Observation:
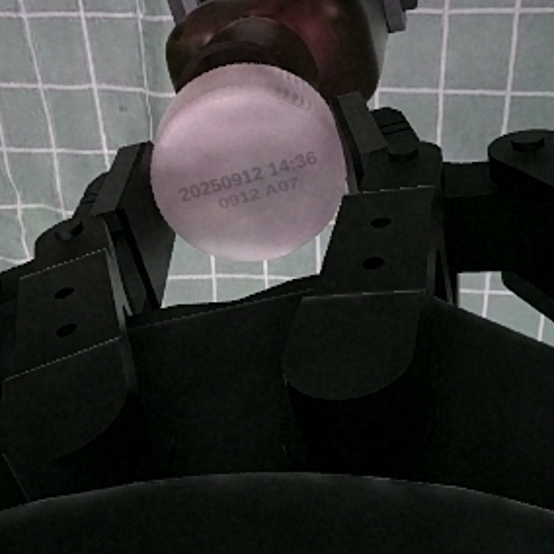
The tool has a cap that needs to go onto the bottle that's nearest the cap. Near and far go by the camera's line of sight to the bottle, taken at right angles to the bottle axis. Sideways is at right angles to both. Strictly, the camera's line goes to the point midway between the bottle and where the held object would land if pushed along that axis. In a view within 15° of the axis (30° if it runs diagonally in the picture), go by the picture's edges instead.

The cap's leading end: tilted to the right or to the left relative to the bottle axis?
Left

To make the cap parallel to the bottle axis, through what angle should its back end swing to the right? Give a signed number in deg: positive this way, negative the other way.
-13

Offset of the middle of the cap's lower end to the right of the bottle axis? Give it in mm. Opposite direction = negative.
7

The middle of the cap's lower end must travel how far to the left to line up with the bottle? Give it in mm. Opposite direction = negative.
7
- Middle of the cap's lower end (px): (248, 151)
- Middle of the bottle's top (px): (240, 107)
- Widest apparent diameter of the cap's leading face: 184 px
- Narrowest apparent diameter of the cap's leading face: 167 px
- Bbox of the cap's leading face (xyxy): [155, 62, 339, 230]
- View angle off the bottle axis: 25°
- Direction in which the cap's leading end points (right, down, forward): [-0.05, -0.49, 0.87]
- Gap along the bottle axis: 22 mm
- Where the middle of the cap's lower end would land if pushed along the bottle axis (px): (268, 115)
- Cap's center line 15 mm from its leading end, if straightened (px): (231, 180)
